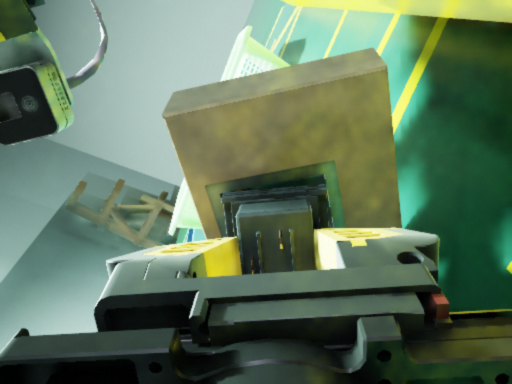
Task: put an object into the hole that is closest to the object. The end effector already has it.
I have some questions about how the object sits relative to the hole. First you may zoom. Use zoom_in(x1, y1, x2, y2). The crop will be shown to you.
zoom_in(170, 110, 380, 320)
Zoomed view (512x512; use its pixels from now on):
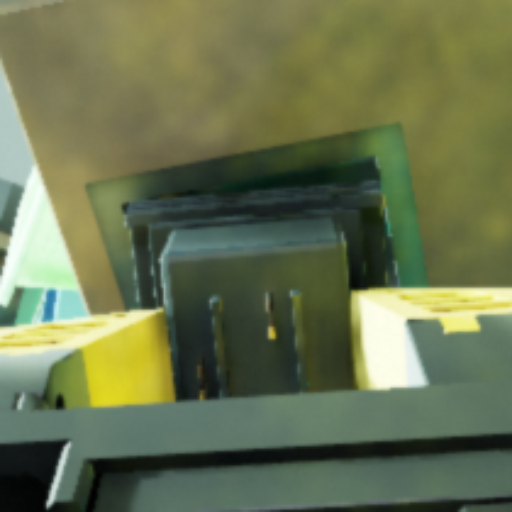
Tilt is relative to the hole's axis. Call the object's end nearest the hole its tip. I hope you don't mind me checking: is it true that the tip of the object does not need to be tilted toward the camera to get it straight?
No
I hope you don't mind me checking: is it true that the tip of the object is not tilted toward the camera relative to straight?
Yes
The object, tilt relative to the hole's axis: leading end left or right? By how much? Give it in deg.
Right, 1.0°
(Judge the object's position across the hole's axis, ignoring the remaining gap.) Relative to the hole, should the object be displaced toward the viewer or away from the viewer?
Away from the viewer
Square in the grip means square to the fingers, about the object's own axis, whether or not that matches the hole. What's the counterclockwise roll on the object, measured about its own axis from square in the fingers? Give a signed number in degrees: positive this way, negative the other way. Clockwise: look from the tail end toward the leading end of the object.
0.5
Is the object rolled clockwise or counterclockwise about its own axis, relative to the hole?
Clockwise
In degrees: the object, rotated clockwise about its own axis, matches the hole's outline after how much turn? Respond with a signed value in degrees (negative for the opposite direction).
-6.8
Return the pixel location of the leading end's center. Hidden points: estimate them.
(264,315)
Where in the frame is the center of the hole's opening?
(273,289)
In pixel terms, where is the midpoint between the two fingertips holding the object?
(265,343)
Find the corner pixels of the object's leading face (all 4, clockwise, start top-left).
(129,201), (378,179), (395,427), (156,444)
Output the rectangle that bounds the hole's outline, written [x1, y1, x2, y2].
[120, 155, 414, 406]
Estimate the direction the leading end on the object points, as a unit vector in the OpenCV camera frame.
[0.06, -0.19, 0.98]
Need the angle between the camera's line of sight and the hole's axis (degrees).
35.1°
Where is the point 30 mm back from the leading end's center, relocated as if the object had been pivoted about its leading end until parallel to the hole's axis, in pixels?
(268,432)
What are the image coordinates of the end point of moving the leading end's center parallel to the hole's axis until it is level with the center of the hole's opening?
(263,285)
